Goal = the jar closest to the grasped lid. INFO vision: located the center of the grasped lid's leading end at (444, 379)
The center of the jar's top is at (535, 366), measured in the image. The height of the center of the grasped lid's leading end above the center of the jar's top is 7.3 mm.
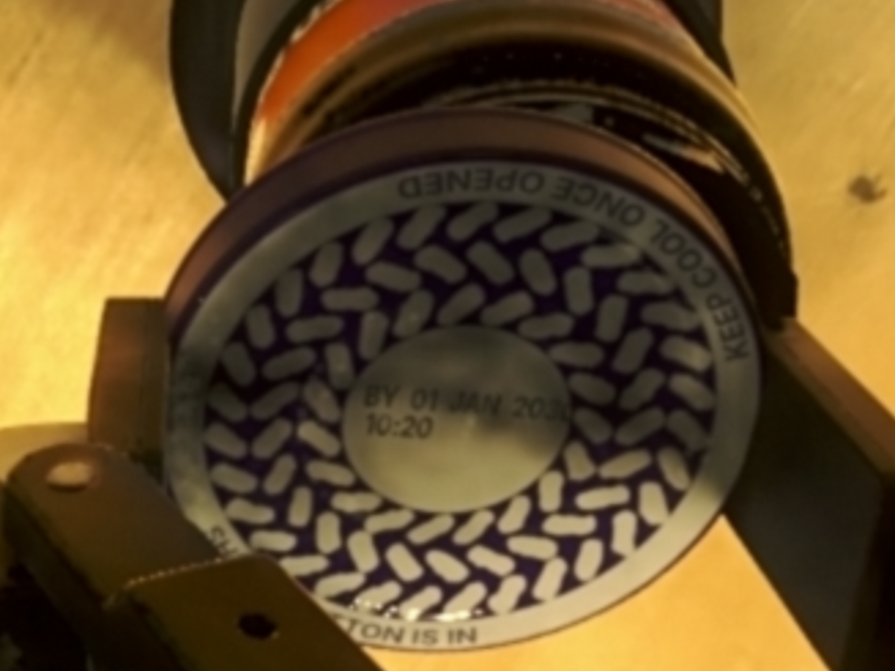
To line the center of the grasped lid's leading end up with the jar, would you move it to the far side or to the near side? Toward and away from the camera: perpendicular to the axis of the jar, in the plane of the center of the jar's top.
far side
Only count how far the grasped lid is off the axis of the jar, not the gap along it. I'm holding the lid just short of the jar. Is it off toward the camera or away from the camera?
It's off toward the camera.
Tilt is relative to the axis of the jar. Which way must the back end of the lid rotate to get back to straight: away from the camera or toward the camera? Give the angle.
Toward the camera, 6°
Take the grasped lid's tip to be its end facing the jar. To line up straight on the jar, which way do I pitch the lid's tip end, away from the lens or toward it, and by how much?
Away from the lens, 6°
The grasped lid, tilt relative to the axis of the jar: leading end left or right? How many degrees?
left, 3°
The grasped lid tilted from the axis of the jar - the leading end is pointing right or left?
left
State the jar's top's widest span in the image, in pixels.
525 px
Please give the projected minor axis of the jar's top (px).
447 px
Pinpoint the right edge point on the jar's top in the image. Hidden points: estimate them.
(803, 310)
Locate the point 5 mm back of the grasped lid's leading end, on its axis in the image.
(450, 405)
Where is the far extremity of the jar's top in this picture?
(579, 574)
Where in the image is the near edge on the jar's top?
(484, 127)
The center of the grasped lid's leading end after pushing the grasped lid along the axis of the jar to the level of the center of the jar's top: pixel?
(439, 349)
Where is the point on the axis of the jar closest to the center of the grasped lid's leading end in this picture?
(544, 396)
